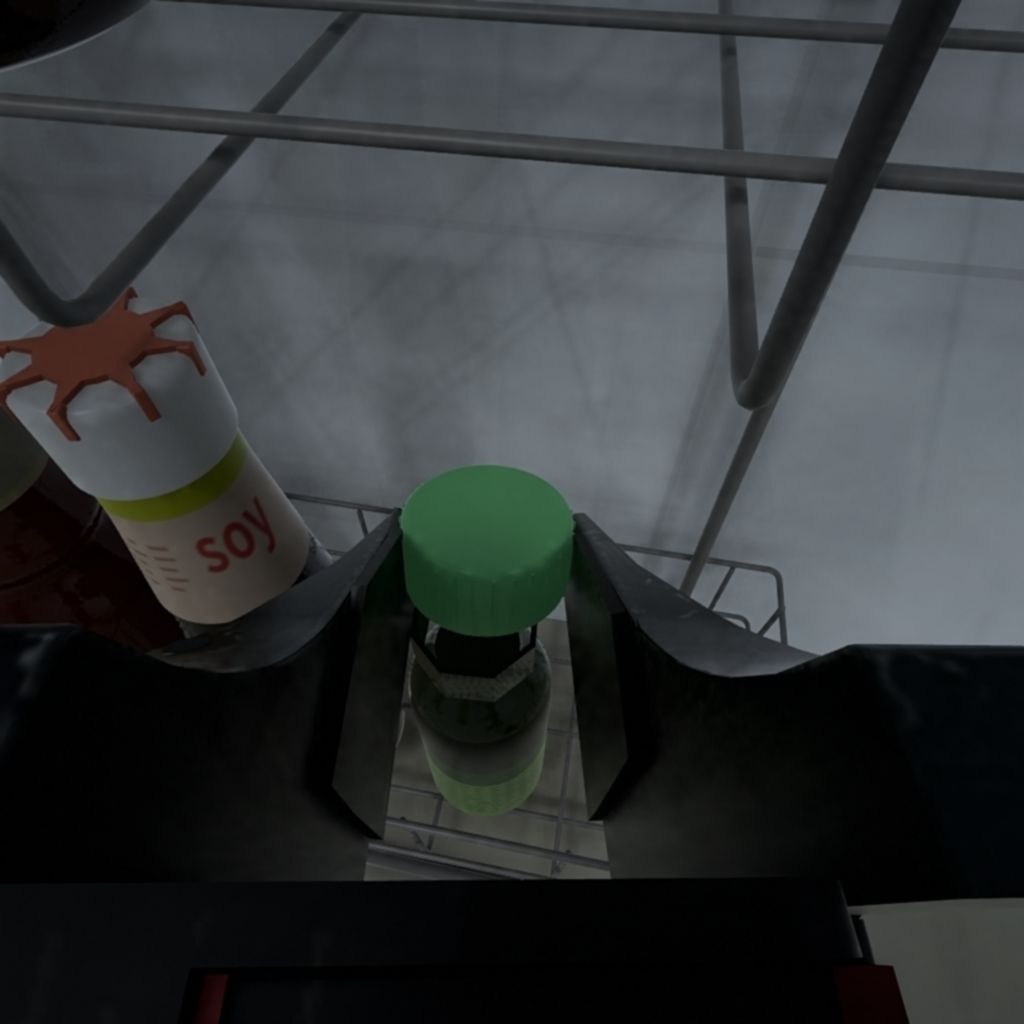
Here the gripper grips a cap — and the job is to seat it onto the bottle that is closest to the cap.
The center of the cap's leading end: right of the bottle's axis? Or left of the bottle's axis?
Right
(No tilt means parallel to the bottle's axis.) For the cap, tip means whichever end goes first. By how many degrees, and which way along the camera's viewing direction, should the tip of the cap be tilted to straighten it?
13° away from the camera
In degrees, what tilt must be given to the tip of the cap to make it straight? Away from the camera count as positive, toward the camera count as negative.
+13°
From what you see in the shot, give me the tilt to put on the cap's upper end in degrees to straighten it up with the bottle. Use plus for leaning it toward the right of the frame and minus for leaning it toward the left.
-3°
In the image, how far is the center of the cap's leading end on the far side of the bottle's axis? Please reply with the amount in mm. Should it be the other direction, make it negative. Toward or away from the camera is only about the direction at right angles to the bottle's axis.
5.4
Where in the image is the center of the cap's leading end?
[486, 573]
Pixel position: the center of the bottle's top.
[476, 615]
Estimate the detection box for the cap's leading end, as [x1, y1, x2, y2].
[404, 519, 568, 638]
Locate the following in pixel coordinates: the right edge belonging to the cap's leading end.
[567, 569]
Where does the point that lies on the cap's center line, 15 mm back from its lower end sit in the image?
[487, 522]
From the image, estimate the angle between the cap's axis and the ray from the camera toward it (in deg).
44°
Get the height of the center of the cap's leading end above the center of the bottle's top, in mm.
9.8 mm
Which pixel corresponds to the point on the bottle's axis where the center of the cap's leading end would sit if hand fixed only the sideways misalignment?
[474, 595]
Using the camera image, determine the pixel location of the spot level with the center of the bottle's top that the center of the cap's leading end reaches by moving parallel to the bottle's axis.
[488, 594]
